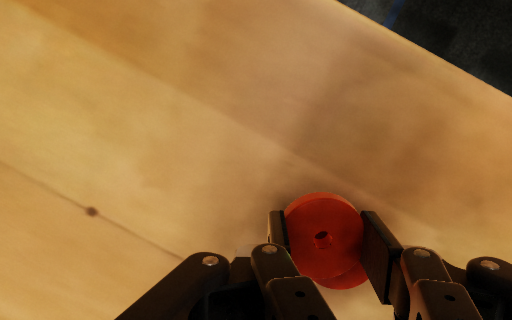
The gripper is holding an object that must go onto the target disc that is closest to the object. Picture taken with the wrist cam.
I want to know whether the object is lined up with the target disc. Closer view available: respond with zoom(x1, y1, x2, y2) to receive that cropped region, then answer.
zoom(190, 80, 430, 320)
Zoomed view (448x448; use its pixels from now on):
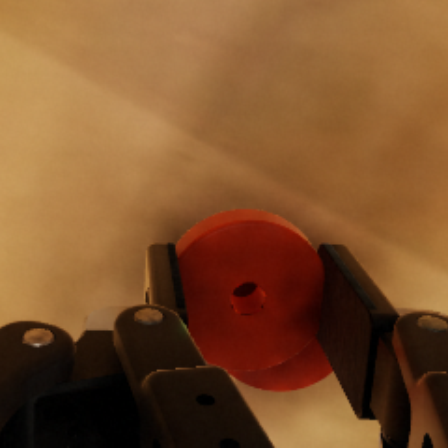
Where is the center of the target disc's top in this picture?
[279, 325]
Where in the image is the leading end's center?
[241, 281]
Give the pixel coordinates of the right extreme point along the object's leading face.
[318, 265]
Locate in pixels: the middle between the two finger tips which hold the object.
[242, 279]
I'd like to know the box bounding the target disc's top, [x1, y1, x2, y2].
[204, 254, 355, 393]
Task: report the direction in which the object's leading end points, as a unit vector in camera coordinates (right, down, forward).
[0.00, -0.24, 0.97]
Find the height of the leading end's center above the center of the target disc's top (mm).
5.4
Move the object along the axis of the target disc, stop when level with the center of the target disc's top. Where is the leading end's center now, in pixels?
[240, 273]
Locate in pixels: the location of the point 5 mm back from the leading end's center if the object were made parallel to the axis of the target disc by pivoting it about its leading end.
[242, 290]
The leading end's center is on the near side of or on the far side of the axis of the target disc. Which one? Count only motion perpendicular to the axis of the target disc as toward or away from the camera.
Near side
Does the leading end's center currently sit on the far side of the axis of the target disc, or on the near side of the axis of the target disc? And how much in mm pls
15.3 mm to the near side
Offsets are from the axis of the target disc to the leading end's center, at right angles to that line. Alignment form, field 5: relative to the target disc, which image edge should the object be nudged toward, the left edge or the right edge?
Right edge
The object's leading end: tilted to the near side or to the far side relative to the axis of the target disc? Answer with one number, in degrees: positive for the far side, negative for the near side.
-2.2
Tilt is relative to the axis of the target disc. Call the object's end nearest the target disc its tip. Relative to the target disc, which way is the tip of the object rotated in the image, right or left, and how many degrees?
Left, 5.2 degrees
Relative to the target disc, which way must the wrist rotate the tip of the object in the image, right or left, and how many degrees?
Right, 5.2 degrees
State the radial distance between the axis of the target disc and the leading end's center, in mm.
16.7
